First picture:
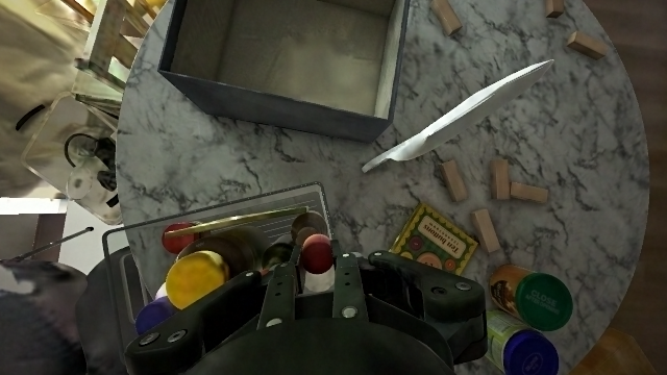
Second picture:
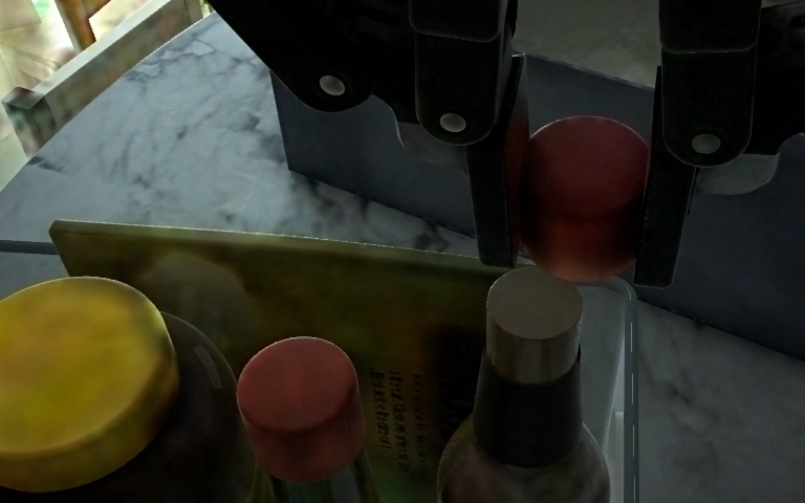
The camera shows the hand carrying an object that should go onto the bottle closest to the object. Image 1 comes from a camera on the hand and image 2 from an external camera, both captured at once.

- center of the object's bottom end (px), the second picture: (582,228)
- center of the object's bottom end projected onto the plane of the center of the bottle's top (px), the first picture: (317,242)
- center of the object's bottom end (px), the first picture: (317,249)
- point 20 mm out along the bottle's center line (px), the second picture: (538,239)

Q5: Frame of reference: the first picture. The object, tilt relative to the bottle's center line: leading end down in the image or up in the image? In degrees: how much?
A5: up, 9°

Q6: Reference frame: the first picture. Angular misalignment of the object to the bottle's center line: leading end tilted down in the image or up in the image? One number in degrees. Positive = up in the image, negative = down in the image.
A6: 9
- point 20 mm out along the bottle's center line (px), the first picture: (306,244)
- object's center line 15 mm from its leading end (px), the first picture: (318,256)
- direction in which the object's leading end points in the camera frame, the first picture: [-0.09, -0.07, 0.99]
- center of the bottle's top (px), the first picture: (307,240)
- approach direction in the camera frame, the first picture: [-0.08, 0.08, 0.99]

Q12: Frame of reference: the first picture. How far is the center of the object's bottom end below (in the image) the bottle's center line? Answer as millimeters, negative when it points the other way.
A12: 2

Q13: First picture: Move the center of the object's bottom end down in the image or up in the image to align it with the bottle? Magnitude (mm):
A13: up, 2 mm

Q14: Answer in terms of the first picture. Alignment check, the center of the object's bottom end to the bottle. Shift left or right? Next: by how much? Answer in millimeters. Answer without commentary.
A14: left, 9 mm

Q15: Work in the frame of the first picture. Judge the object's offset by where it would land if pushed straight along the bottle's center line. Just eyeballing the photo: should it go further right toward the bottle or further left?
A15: It should go further left.
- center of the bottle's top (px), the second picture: (534,301)
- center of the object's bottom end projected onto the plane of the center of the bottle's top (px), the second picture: (573,319)
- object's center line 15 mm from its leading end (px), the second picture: (586,180)

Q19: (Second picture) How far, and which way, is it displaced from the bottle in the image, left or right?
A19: 9 mm right

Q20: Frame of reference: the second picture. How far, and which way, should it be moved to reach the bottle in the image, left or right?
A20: 9 mm left
